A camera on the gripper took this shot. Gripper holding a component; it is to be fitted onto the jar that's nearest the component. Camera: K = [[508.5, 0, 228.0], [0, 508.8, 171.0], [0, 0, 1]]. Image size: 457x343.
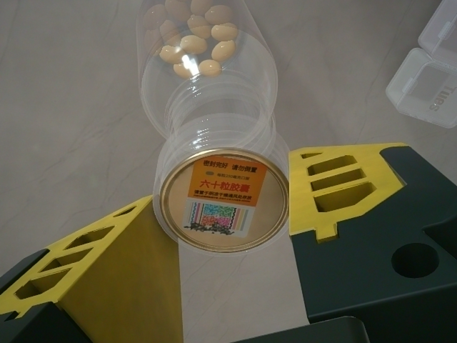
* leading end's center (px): (225,172)
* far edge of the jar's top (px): (234,180)
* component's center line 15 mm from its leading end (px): (226,205)
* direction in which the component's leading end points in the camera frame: [-0.02, -0.57, 0.82]
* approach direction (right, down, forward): [-0.16, -0.61, 0.78]
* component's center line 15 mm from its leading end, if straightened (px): (234,207)
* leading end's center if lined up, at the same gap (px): (232,171)
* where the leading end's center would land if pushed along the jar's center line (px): (217,141)
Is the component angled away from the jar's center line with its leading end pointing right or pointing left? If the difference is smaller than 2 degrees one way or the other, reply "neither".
right
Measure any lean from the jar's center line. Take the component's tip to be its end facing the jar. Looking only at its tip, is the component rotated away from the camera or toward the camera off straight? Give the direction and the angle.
Away from the camera, 4.8°
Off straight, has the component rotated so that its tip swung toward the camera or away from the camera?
Away from the camera
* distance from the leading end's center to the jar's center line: 2.0 mm
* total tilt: 8.9 degrees
